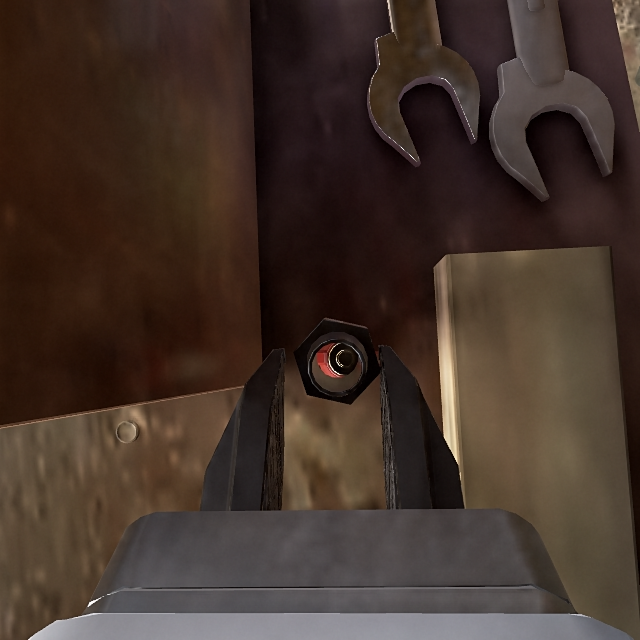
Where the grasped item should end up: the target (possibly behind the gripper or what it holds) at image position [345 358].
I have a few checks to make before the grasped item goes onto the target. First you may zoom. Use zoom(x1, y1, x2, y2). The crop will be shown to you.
zoom(280, 290, 400, 410)
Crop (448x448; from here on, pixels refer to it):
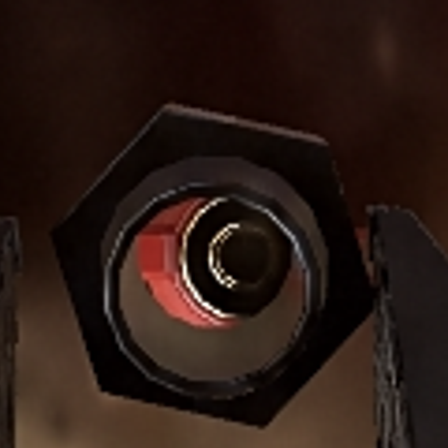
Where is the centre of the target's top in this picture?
[243, 256]
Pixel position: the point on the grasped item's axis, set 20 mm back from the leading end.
[212, 275]
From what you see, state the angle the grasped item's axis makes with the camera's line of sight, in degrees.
5
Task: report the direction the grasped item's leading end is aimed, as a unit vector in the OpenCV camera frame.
[0.04, -0.03, 1.00]
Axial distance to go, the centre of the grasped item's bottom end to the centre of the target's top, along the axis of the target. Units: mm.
Hard to tell from nearly end-on: probably 0 to 14 mm. A side view would help.
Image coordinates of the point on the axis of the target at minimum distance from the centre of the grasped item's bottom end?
[243, 256]
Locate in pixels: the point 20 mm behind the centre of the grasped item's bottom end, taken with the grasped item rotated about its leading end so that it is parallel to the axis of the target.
[209, 250]
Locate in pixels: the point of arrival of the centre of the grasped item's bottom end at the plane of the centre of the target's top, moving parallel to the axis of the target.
[215, 249]
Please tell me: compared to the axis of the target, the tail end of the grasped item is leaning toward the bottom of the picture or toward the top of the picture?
down
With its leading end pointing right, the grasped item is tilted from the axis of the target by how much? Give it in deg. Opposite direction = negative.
-1
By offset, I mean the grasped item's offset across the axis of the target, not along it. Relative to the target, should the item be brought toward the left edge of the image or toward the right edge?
It should be brought toward the right edge.
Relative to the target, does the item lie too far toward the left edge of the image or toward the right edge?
It lies too far toward the left edge.
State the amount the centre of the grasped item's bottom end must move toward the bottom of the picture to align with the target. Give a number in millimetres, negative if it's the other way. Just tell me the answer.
0.6
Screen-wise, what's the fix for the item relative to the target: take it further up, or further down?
Take it further down on the screen.
